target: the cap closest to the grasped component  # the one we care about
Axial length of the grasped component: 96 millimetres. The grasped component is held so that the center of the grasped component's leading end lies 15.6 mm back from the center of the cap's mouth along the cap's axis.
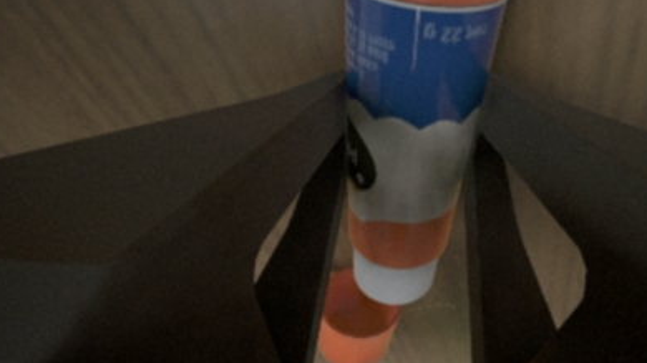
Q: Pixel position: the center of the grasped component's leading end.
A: [394, 270]
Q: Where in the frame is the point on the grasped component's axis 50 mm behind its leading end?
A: [410, 129]
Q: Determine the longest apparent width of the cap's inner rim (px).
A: 78 px
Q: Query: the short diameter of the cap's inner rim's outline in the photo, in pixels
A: 67 px
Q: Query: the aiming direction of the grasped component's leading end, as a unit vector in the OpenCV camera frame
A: [-0.09, 0.70, 0.71]
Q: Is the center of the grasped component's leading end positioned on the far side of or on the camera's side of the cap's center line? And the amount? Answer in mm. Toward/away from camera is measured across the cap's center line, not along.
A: far side, 2.4 mm
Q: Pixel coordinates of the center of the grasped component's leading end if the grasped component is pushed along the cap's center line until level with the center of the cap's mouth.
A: [386, 298]
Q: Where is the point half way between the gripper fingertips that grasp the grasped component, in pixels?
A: [412, 97]
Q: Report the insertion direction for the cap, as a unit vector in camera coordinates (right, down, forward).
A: [-0.17, 0.69, 0.70]
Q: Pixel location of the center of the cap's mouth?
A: [360, 299]
